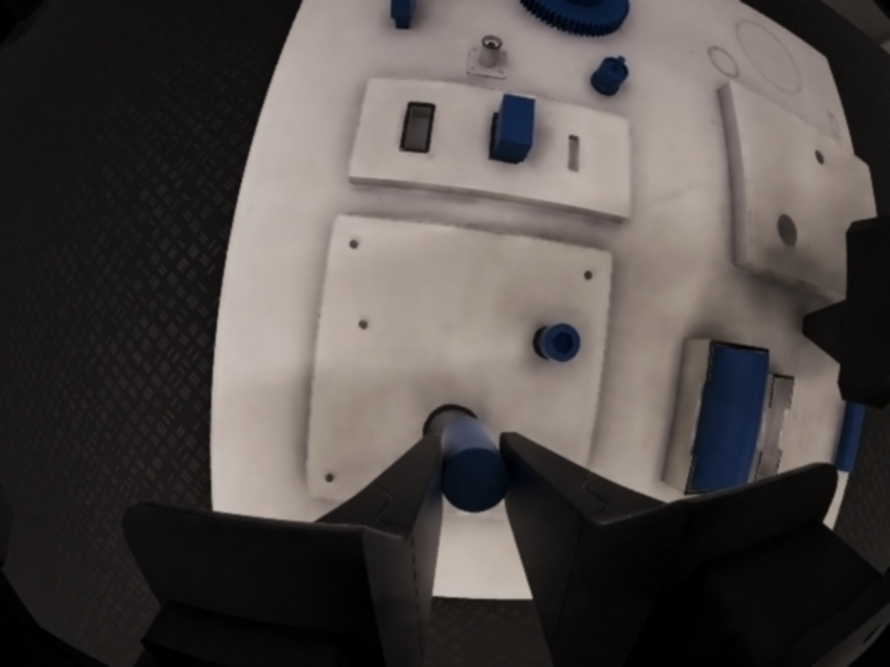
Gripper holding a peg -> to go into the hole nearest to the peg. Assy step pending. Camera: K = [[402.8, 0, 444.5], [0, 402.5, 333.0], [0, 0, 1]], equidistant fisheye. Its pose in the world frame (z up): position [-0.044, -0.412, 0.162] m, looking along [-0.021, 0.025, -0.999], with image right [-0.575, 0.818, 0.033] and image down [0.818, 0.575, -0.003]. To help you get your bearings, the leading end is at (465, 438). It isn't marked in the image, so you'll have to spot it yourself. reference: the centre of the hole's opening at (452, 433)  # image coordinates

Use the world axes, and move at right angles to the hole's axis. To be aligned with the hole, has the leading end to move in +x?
yes
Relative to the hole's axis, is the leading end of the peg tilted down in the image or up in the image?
down
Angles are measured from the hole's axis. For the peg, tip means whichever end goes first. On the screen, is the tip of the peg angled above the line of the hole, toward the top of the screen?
No
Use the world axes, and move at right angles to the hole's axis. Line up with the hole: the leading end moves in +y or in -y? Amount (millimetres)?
2.6 mm -y
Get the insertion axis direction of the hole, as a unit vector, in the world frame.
[0.00, 0.00, -1.00]
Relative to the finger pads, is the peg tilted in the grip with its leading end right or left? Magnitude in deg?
1° right
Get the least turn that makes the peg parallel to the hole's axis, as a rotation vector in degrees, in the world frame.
[-3, 1, 0]
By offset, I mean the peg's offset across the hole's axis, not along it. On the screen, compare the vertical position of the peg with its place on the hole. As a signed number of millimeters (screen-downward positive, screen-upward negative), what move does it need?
+0.8 mm
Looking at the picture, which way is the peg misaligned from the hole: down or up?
Up
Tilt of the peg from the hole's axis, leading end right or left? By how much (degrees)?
2° right
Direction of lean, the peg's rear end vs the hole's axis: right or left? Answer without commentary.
left
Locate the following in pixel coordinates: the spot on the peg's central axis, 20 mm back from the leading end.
(468, 452)
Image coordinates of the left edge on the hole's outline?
(427, 433)
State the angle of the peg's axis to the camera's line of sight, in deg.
12
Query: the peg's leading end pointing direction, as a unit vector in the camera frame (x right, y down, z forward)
[0.00, 0.05, 1.00]
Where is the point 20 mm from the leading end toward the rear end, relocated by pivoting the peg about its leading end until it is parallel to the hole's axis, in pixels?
(470, 455)
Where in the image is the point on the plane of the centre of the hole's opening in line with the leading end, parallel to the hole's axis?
(462, 431)
